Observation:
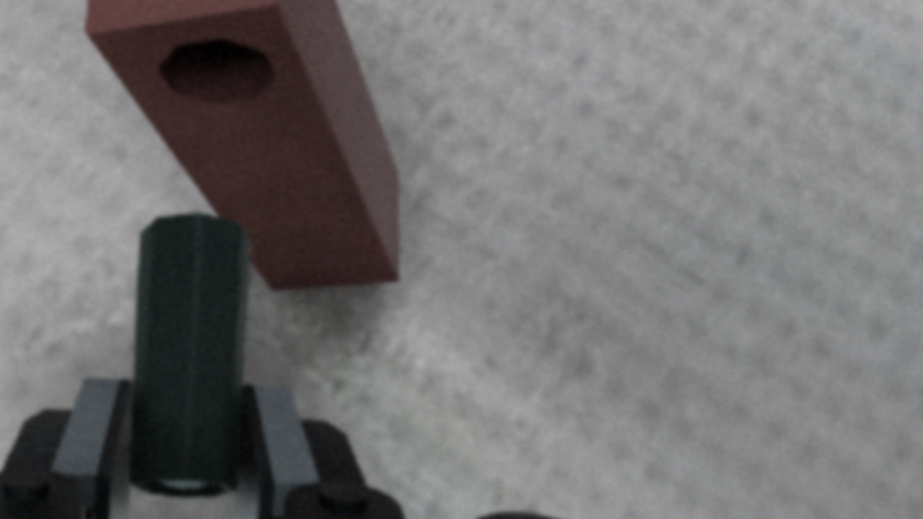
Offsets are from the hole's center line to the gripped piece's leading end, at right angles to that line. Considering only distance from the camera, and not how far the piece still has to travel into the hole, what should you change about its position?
Move it closer to the camera
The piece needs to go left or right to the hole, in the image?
Right
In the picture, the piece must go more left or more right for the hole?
More right
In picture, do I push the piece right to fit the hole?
Yes
